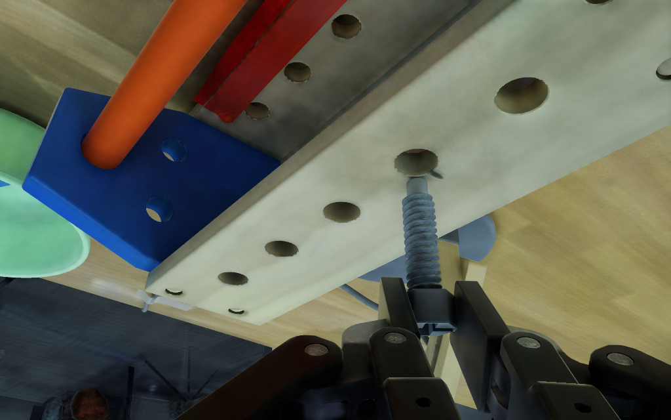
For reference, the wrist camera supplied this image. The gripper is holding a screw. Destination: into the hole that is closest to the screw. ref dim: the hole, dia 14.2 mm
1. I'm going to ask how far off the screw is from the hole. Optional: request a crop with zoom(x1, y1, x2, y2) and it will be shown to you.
zoom(330, 140, 520, 330)
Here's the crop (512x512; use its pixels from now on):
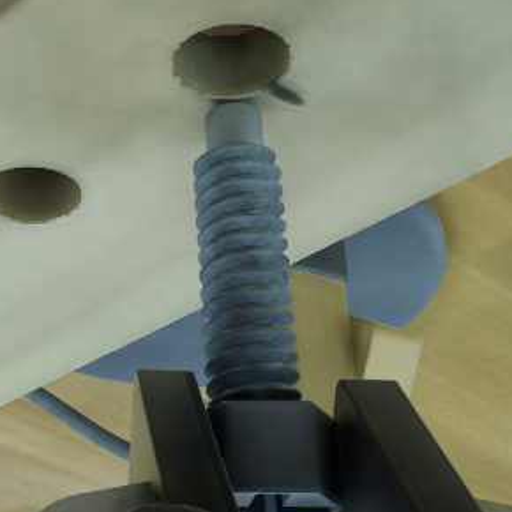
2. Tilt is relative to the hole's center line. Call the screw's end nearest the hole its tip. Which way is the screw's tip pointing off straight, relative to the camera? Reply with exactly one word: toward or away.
toward
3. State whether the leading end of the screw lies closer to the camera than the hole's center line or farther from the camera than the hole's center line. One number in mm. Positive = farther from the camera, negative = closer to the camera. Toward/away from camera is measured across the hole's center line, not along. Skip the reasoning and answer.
9.2
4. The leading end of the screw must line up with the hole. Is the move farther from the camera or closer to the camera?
closer
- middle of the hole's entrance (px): (231, 62)
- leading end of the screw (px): (232, 114)
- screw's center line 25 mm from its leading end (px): (246, 294)
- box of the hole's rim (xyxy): [173, 25, 290, 97]
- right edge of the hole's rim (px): (291, 58)
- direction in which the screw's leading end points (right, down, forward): [0.00, -0.90, 0.44]
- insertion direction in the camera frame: [0.03, -0.84, 0.55]
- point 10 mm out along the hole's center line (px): (235, 128)
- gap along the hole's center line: 1.2 mm
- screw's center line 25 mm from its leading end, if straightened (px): (243, 283)
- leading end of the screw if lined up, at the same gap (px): (232, 70)
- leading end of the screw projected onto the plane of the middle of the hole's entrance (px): (232, 106)
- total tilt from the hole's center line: 7.2 degrees
